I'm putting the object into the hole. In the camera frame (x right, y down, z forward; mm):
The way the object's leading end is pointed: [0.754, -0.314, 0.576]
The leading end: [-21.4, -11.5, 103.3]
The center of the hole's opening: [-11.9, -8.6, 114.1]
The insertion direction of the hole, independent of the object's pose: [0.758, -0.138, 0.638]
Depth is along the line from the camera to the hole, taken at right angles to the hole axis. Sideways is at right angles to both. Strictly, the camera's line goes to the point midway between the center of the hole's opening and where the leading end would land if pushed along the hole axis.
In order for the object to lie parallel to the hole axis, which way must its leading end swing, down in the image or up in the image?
Down
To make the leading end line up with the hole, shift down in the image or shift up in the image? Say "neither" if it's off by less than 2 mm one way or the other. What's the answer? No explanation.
Down
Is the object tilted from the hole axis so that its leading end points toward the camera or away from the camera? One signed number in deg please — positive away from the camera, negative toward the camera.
-2.4
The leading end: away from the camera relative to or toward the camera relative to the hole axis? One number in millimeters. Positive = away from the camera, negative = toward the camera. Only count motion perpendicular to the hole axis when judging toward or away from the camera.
-2.1
